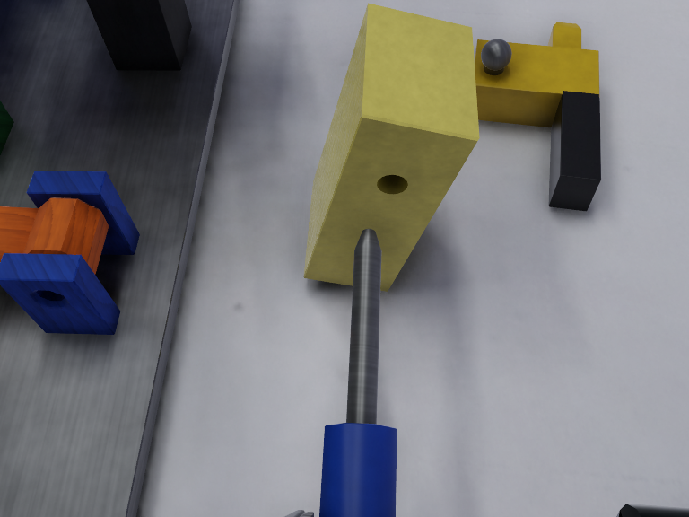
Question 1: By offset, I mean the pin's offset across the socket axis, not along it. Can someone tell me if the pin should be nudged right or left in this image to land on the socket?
It should be nudged right.
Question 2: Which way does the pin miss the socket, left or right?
left
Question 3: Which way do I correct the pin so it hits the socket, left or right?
right
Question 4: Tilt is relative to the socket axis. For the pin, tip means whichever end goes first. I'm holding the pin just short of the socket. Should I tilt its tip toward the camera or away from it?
Away from the camera.
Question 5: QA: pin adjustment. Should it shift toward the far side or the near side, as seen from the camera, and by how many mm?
Far side, 1 mm
